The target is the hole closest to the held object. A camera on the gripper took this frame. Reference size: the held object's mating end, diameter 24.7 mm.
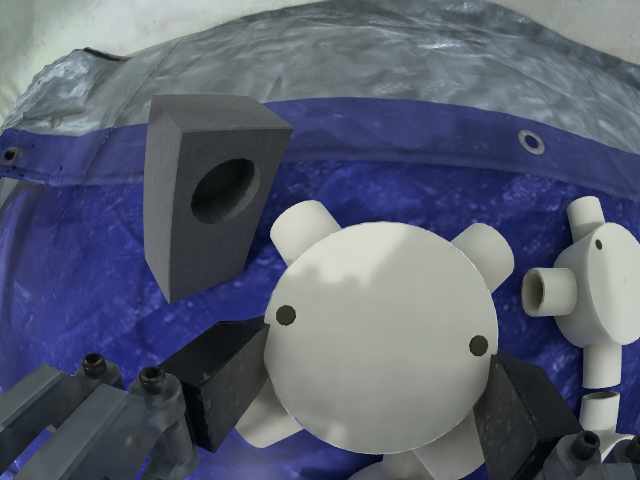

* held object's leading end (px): (297, 222)
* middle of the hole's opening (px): (227, 193)
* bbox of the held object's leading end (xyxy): [269, 199, 323, 243]
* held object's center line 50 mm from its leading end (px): (371, 328)
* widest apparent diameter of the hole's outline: 80 px
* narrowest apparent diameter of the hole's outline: 51 px
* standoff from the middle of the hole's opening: 19 mm
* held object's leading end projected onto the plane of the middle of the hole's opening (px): (269, 194)
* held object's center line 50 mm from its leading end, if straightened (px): (388, 314)
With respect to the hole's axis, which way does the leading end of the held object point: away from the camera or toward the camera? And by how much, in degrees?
away, 4.1°
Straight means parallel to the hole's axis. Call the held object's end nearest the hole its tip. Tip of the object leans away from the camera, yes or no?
Yes
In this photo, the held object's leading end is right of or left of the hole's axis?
right
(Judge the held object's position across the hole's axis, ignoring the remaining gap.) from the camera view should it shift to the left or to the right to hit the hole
to the left
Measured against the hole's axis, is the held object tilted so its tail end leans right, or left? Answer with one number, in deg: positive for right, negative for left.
-8.6
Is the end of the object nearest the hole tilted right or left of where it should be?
right
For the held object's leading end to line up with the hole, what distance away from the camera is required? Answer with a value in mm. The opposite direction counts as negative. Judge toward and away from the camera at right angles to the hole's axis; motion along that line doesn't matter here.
-20
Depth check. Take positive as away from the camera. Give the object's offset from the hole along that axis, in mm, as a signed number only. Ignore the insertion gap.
+20
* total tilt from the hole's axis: 9.5°
